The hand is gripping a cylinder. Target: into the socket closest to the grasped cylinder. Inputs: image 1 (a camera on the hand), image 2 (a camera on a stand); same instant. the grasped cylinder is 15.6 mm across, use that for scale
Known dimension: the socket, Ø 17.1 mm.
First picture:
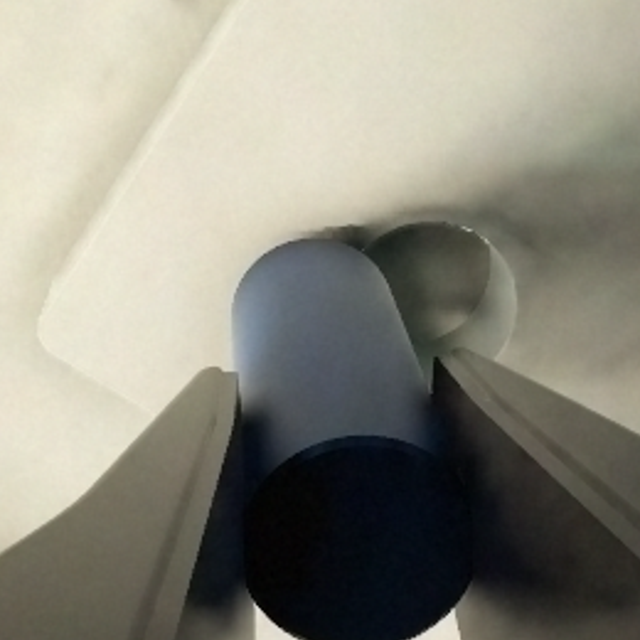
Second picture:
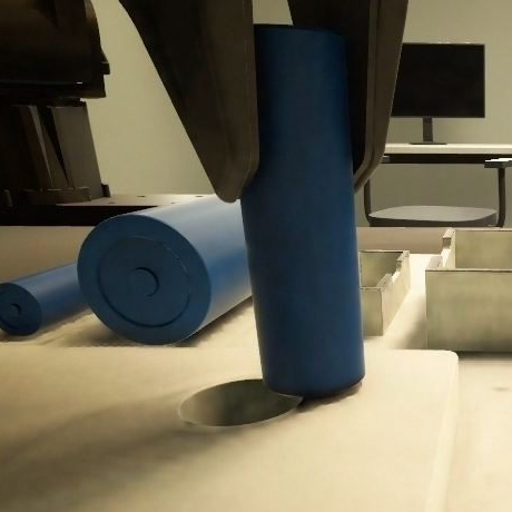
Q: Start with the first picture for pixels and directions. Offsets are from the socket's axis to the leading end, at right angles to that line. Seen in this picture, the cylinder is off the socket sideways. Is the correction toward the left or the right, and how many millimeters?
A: Toward the right, 11 mm

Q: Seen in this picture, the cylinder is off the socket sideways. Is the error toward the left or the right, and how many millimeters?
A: Toward the left, 11 mm
